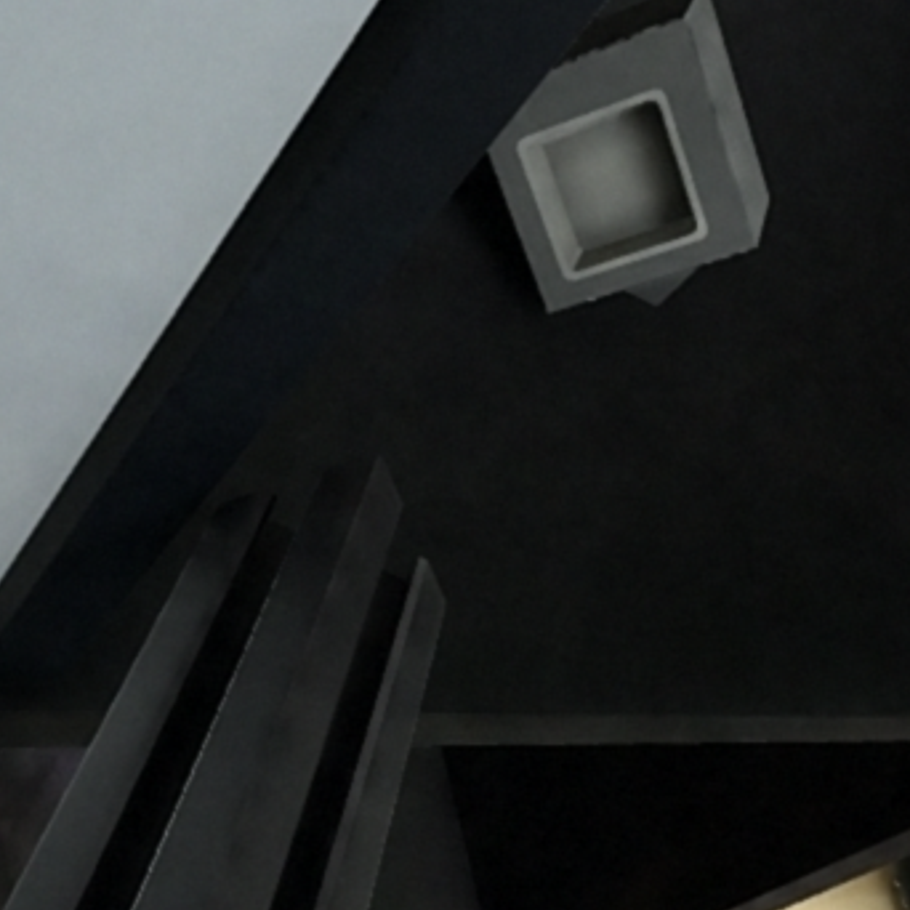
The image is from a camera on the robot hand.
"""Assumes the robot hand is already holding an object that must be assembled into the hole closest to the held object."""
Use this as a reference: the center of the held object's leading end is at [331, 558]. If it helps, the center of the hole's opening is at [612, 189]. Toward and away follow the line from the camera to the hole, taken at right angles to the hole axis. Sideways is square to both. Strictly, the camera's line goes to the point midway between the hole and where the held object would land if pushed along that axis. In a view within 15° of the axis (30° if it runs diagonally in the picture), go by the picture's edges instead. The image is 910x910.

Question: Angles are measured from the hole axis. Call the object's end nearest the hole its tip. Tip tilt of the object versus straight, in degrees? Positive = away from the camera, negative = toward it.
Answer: +5°

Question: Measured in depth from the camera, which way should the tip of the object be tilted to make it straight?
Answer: Toward the camera

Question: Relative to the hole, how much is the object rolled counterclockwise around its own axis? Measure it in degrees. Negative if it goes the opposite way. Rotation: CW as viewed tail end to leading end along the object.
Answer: -1

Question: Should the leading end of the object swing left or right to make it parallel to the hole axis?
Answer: right

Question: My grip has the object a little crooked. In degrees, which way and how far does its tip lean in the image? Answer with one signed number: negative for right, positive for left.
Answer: 5°
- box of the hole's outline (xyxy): [524, 96, 699, 273]
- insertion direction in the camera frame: [0.29, -0.60, 0.74]
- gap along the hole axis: 163 mm
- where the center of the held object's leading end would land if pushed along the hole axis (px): [556, 166]
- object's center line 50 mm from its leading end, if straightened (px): [202, 783]
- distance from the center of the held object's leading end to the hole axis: 13 mm
